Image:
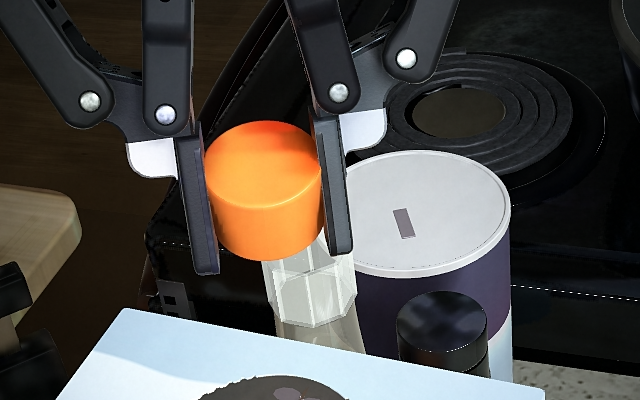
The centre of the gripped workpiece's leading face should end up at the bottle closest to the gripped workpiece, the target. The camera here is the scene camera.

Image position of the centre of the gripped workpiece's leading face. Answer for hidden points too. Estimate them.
(269, 218)

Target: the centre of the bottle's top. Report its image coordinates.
(305, 247)

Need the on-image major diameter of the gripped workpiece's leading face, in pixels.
113 px

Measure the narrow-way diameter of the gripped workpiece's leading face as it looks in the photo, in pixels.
85 px

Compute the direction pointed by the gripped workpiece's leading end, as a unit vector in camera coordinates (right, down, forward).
[0.06, 0.66, 0.75]

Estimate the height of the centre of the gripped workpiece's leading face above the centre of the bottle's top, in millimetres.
13.2 mm

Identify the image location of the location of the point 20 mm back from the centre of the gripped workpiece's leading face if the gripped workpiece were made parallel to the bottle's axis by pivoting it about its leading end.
(258, 158)

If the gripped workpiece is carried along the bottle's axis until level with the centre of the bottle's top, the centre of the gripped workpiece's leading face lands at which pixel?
(275, 256)

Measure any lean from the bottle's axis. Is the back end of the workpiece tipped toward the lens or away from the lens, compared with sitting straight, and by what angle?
Toward the lens, 12°

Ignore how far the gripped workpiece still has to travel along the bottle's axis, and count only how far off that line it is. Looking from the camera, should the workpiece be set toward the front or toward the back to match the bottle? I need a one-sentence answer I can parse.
It should be set toward the back.

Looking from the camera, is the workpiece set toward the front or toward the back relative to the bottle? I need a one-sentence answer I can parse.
It is set toward the front.

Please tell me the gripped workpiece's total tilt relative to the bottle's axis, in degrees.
12°
